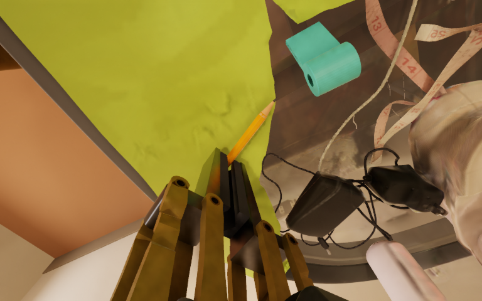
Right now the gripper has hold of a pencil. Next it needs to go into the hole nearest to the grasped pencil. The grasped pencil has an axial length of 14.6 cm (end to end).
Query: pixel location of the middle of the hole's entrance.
x=310, y=80

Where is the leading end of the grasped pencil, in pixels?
x=276, y=97

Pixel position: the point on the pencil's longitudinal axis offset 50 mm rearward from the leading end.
x=238, y=147

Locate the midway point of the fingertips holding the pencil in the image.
x=223, y=166

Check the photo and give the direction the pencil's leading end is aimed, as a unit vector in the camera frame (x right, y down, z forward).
[0.59, -0.76, -0.28]

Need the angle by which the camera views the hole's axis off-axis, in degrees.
77°

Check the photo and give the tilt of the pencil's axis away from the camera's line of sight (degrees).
88°

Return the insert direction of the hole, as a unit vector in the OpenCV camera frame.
[0.89, -0.41, -0.21]

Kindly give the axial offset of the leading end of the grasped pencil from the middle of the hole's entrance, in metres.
0.0271 m

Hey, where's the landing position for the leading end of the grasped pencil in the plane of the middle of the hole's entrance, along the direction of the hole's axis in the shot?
x=310, y=80

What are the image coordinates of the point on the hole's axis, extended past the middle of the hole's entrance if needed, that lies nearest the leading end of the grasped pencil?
x=276, y=97

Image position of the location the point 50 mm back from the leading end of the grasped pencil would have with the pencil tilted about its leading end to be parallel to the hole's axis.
x=220, y=125

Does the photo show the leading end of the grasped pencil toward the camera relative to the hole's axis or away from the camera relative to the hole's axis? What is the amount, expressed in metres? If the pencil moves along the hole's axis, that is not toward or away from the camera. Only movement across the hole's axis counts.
Hard to tell from this view: somewhere between 0.0030 m toward and 0.0100 m away. I'd look again from closer, or from another side.

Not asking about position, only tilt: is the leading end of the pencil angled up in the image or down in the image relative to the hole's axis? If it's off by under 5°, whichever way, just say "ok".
Up

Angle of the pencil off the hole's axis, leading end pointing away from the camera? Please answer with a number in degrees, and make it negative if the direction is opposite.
-2
